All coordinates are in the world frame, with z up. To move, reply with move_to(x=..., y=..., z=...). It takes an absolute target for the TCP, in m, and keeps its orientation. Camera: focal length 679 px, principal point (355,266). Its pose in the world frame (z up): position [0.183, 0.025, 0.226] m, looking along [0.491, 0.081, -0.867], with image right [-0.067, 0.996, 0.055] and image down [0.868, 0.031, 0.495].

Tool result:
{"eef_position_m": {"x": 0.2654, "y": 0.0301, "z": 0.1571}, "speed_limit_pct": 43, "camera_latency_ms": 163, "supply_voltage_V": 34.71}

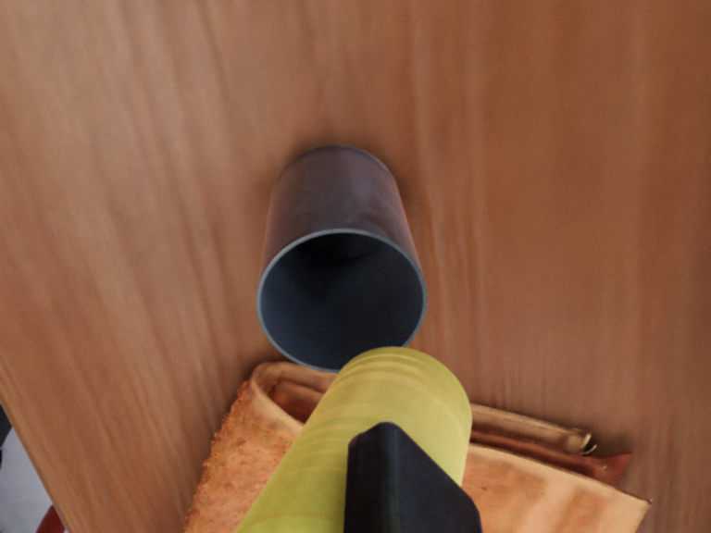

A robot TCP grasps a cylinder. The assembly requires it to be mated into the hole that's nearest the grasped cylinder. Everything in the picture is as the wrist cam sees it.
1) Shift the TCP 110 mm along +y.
move_to(x=0.2654, y=0.1401, z=0.1571)

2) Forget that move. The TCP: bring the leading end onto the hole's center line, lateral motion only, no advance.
move_to(x=0.2660, y=0.0202, z=0.1571)
